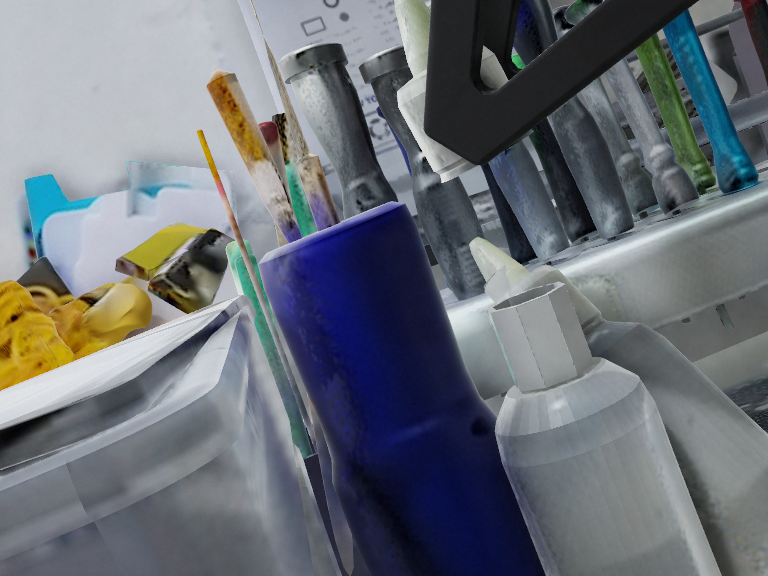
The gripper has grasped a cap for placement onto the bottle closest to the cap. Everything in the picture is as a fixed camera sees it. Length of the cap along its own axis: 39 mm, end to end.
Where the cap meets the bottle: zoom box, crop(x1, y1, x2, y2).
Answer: crop(270, 0, 700, 430)
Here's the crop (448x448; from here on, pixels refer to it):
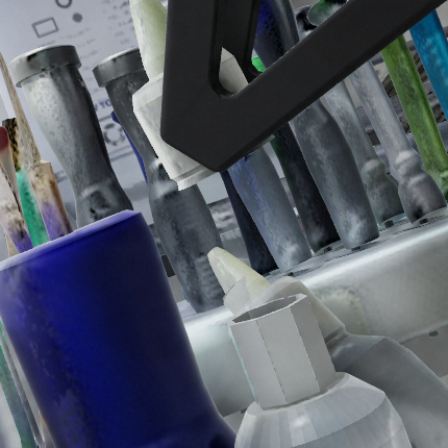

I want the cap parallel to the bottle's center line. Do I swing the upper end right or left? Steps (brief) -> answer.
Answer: Leading end at [226, 163]
30 mm back along its center line: [155, 33]
If it were straight, that would be at [174, 25]
The difference has a component of 20.6 px left
At about 4.96 px/mm, that's 20.6 / 4.96 = 4.2 mm
Its upper end leans asin(4.2 / 30) = 8° that way, so its leading end points right
Final answer: right

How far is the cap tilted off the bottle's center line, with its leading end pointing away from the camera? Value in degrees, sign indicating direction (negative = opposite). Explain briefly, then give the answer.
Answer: Leading end at [226, 163]
30 mm back along its center line: [155, 33]
If it were straight, that would be at [174, 25]
The difference has a component of 1.5 px toward the camera
At about 0.75 px/mm, that's 1.5 / 0.75 = 2.0 mm
Its upper end leans asin(2.0 / 30) = 4° that way, so its leading end points away from the camera
Final answer: 4

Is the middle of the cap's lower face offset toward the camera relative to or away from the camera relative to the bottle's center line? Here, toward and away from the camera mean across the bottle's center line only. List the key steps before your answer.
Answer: Leading end at [226, 163], bottle at [265, 309]
Gap along the axis ≈ 31.0 mm
Pushed straight on, it lands at [278, 302]
Its miss has a component of 2.0 px away from the camera
Scale that way ≈ 0.68 px/mm
Offset = 2.0 / 0.68 = 2.9 mm
Final answer: away

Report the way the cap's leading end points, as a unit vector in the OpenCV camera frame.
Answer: [0.49, 0.86, 0.13]

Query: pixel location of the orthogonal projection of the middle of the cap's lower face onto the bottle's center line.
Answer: [212, 168]
